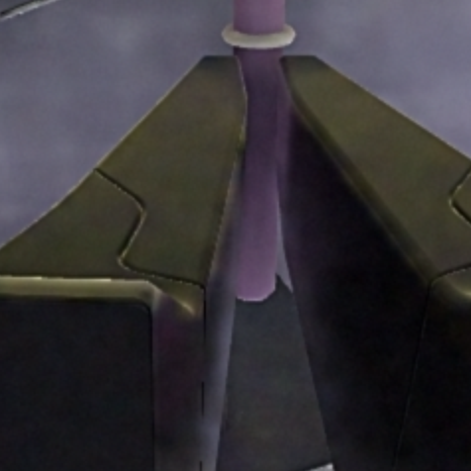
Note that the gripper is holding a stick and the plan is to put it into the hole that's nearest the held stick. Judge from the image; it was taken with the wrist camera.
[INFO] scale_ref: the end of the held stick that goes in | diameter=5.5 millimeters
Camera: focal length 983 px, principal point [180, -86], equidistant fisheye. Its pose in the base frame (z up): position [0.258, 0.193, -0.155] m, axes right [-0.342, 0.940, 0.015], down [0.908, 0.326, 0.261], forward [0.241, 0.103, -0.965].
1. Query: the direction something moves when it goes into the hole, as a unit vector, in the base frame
[0.94, 0.33, 0.00]

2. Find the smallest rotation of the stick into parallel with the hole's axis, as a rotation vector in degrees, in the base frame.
[-3, 7, 0]

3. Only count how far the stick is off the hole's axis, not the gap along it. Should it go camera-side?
Yes.

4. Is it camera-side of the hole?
No.

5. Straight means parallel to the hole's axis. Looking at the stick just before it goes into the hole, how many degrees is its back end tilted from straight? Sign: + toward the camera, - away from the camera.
-8°

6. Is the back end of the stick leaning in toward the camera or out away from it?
away

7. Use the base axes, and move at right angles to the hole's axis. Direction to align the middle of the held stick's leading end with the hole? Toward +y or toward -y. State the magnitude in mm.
4.4 mm -y

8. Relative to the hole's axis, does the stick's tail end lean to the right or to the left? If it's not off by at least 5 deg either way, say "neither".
neither

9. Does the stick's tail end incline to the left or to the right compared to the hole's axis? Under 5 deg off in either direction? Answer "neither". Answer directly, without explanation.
neither

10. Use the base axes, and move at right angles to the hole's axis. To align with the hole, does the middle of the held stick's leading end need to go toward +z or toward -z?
+z
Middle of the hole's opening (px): [208, 411]
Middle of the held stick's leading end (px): [251, 292]
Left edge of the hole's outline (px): [174, 409]
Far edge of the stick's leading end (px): [251, 281]
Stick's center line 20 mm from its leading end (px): [256, 137]
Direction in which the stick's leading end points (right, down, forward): [0.00, 0.99, 0.13]
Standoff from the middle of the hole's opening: 17.8 mm
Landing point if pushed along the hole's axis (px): [244, 399]
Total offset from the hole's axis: 5.1 mm
